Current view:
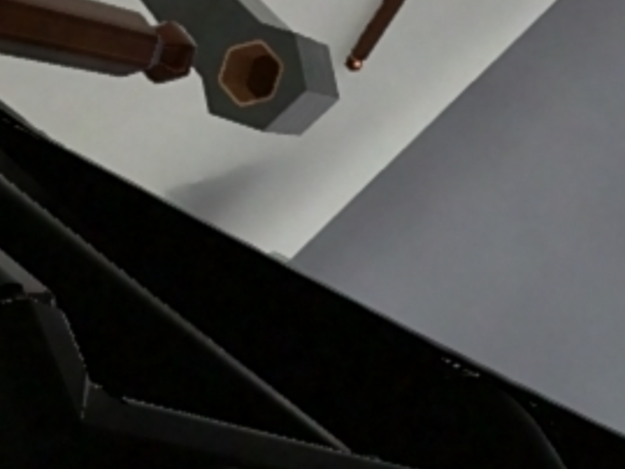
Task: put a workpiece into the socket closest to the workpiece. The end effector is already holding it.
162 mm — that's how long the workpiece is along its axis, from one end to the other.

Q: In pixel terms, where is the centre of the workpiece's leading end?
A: [179, 56]
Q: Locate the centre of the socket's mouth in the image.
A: [250, 73]
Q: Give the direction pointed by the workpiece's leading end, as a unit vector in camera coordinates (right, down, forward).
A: [0.48, 0.13, 0.87]
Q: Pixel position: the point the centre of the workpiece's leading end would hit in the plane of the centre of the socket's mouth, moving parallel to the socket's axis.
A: [269, 78]
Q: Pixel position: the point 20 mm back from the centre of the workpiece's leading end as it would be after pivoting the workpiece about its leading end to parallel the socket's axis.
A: [130, 43]
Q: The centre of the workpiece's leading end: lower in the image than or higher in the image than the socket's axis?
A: lower
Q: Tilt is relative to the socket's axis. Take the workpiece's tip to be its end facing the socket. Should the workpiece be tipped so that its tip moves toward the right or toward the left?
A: Its tip should move toward the left.
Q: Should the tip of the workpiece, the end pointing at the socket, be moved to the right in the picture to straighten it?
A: No
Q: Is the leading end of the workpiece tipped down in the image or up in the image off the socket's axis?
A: down
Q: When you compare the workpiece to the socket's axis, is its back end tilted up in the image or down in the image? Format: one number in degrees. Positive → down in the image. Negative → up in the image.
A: -3
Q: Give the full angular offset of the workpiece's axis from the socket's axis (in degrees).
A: 13
